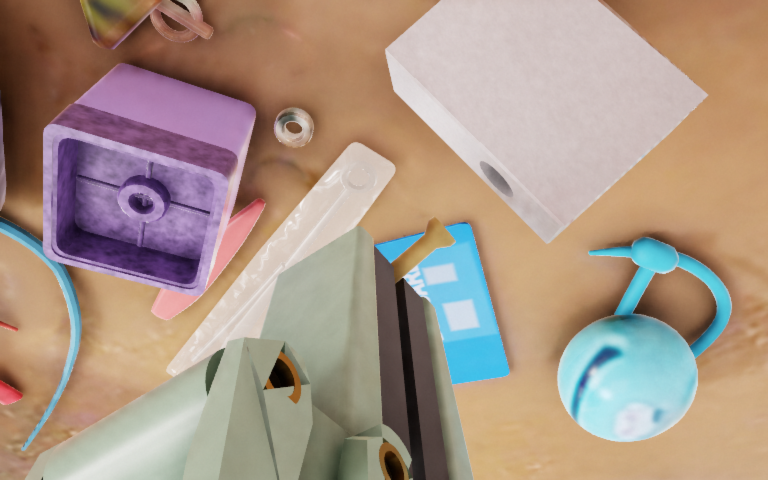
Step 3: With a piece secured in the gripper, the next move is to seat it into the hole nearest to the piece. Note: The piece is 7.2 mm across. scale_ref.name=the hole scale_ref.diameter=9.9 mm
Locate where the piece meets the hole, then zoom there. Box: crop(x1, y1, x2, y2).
crop(370, 110, 540, 280)
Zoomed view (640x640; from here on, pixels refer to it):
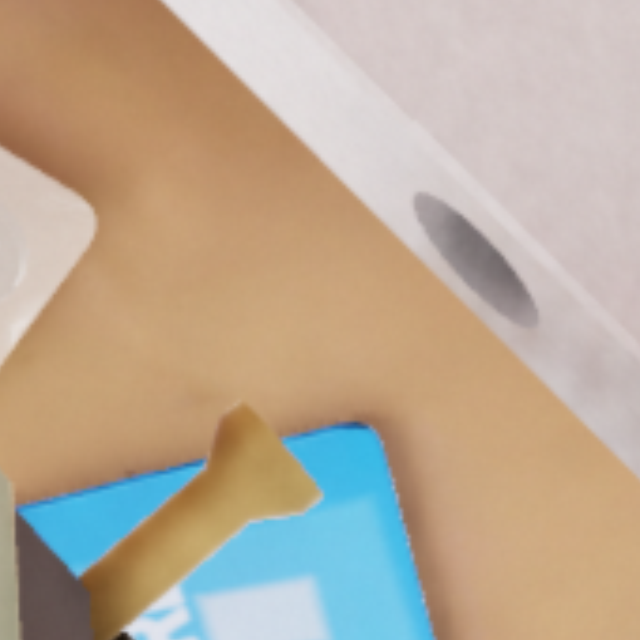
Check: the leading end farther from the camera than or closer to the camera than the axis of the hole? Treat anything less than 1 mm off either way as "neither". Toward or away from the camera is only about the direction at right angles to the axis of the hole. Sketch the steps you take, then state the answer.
Leading end at (281, 448), hole at (475, 261)
Gap along the axis ≈ 14.3 mm
Pushed straight in, it lands at (469, 279)
Its miss has a component of 16.7 px farther from the camera
Scale that way ≈ 4.54 px/mm
Offset = 16.7 / 4.54 = 3.7 mm
Answer: Farther
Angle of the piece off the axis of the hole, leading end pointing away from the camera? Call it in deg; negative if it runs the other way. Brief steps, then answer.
If it were straight, the piece would be seen about 82° from end-on
It's seen about 86° from end-on
Its back end leans 86 - 82 = 4° farther from the camera, so its leading end points closer to the camera
Answer: -4
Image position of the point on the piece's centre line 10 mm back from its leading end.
(146, 564)
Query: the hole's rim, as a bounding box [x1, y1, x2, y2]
[412, 192, 539, 328]
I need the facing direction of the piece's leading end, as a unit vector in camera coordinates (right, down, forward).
[0.76, -0.65, -0.02]
